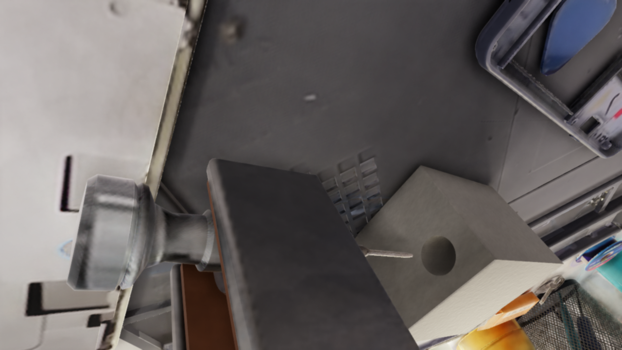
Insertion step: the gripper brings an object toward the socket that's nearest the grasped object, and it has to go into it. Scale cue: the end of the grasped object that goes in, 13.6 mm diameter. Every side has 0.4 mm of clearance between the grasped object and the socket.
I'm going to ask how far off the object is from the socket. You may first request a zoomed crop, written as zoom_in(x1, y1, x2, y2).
zoom_in(310, 140, 490, 320)
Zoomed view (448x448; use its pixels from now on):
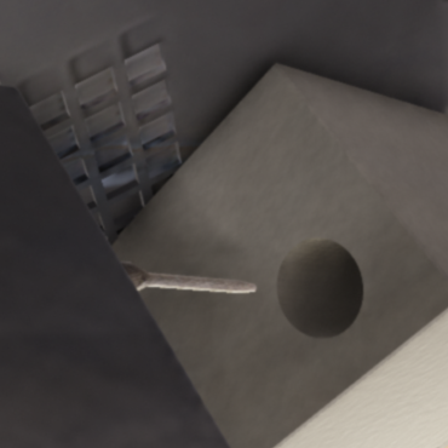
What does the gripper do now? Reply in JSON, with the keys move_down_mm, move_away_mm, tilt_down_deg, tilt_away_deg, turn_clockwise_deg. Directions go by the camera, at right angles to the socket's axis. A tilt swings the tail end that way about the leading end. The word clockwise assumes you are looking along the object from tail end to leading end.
{"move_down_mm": -0.6, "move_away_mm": 4.7, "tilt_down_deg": 1, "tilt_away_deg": -7, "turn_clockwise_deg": 0}
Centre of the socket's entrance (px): [318, 287]
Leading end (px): [255, 287]
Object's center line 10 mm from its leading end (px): [197, 283]
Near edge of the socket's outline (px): [363, 290]
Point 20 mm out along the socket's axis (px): [232, 281]
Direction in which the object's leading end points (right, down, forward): [0.84, 0.17, 0.51]
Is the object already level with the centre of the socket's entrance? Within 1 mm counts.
No
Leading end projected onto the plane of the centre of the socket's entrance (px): [347, 293]
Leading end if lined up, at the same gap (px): [225, 281]
